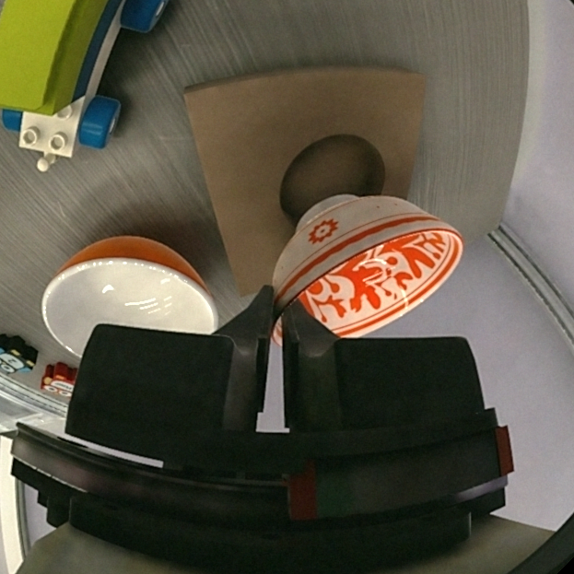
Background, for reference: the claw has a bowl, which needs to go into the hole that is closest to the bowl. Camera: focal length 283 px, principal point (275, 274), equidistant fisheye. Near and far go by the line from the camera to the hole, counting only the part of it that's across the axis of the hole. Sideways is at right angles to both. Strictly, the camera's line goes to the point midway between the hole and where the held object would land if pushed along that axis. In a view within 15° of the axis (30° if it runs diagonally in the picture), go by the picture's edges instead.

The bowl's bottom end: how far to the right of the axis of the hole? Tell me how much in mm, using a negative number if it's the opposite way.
-15.5

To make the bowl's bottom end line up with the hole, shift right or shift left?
right

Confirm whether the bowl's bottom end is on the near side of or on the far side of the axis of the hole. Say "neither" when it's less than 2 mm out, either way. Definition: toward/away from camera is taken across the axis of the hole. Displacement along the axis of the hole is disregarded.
far side

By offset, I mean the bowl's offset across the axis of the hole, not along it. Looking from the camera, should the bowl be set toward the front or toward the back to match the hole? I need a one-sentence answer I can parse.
It should be set toward the front.

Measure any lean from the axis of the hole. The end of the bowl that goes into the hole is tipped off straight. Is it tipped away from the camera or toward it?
toward

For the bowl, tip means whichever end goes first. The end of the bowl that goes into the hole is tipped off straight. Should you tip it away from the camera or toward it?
away
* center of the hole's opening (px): (336, 189)
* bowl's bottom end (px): (332, 224)
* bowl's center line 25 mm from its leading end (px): (348, 254)
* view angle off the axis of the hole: 39.9°
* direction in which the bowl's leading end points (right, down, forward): [-0.29, -0.80, 0.52]
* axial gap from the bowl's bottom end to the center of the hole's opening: 6.3 mm
